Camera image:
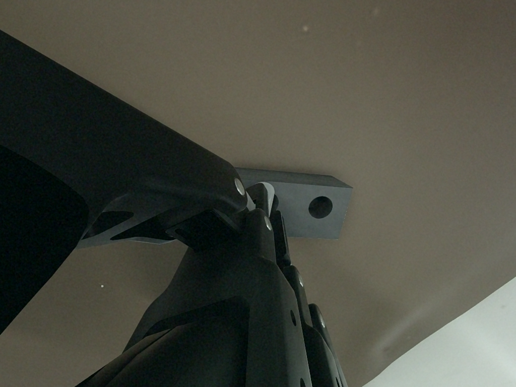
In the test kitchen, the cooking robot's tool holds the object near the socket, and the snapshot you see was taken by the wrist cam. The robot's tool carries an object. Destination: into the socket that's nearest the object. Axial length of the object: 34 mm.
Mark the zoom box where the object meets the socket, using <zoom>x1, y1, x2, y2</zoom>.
<zoom>220, 140, 320, 240</zoom>
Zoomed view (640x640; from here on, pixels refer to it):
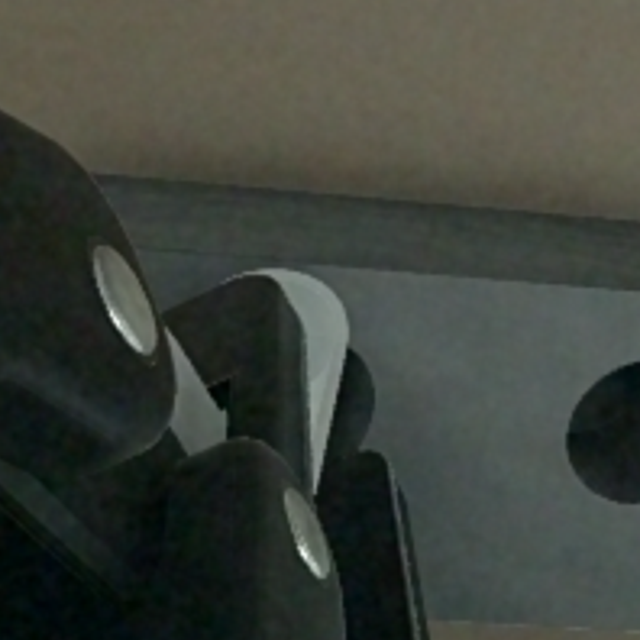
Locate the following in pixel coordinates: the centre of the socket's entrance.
[297, 408]
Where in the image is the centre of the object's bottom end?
[274, 334]
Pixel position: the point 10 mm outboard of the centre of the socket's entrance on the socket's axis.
[307, 446]
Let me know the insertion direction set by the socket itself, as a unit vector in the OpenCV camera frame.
[-0.06, -0.33, 0.94]
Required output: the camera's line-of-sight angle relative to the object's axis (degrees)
29°
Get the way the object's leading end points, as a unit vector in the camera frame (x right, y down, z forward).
[0.16, -0.48, 0.86]
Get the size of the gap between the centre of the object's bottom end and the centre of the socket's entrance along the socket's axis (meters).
0.003 m
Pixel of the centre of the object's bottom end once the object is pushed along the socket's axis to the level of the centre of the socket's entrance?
[272, 324]
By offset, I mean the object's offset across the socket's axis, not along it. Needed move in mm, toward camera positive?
-10 mm
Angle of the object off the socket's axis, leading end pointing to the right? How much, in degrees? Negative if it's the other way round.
15
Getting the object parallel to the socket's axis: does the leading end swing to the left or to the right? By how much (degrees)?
left, 15°
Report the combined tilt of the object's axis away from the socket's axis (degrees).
16°
